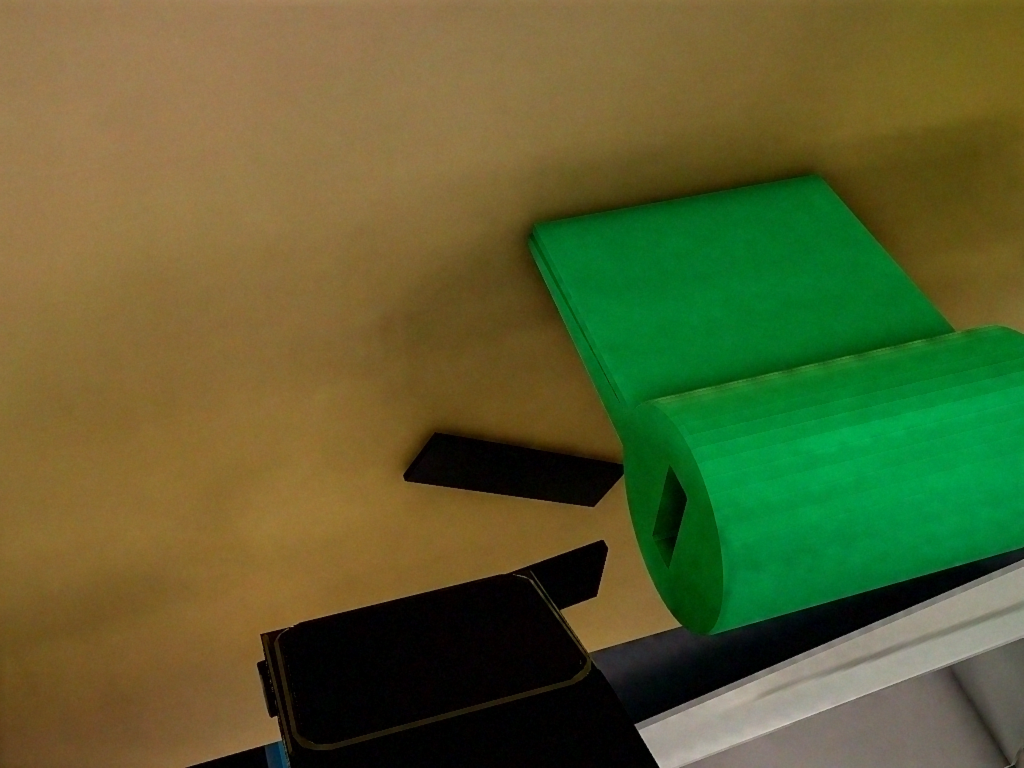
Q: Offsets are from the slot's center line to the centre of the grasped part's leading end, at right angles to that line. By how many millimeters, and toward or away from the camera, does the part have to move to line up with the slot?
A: 10 mm toward the camera.
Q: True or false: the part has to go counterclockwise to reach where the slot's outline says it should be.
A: True.
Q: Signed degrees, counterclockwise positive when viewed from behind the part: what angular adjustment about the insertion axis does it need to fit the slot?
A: +2
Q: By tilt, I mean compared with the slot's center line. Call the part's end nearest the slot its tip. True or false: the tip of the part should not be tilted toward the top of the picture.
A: True
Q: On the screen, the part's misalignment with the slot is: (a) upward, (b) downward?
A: (b) downward
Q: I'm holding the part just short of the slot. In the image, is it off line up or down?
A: down
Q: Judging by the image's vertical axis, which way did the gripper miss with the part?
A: Down
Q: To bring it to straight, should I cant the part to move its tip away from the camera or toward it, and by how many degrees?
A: Tip toward the camera, 3°
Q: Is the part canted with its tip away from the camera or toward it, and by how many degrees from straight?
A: Tip away from the camera, 3°
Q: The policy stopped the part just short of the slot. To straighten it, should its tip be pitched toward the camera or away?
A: Its tip should be pitched toward the camera.
